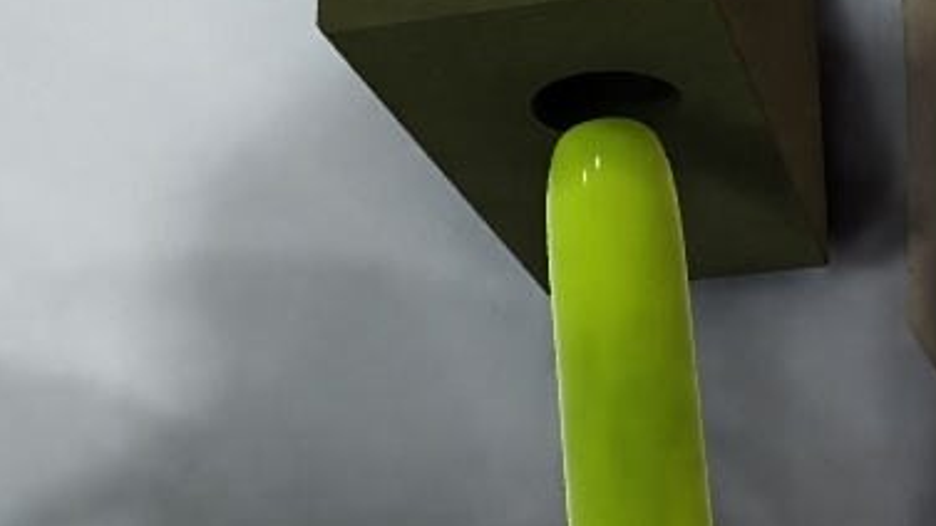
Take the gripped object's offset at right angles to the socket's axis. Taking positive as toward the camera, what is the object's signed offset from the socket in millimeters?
+3 mm
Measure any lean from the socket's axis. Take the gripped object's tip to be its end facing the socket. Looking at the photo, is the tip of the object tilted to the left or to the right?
To the left.
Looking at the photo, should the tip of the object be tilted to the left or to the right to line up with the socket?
To the right.
